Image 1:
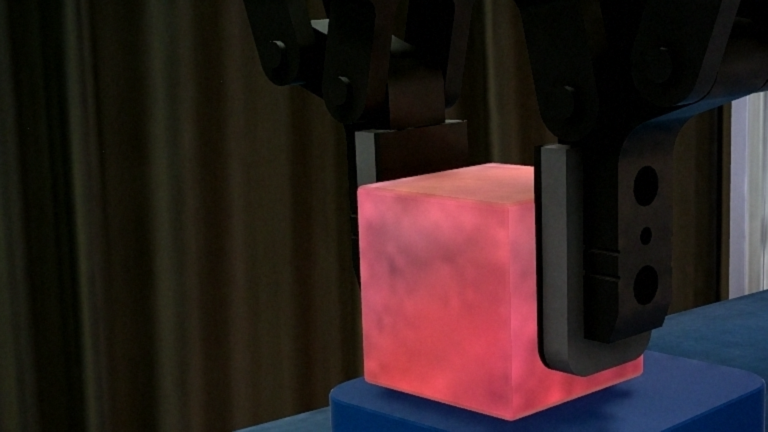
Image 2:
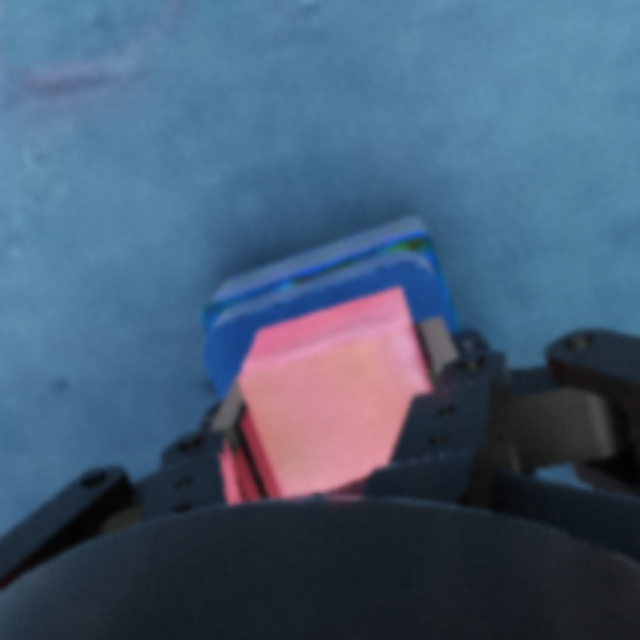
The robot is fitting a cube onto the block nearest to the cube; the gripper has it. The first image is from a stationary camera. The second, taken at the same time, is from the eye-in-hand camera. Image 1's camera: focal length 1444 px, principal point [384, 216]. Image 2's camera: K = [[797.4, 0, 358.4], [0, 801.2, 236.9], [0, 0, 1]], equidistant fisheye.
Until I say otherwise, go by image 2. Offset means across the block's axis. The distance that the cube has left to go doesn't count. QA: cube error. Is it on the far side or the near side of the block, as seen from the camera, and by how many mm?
Near side, 9 mm
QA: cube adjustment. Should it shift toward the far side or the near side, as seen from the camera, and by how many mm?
Far side, 9 mm
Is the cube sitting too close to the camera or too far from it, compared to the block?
Too close
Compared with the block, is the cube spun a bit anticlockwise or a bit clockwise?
clockwise
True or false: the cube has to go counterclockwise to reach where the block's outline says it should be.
True.
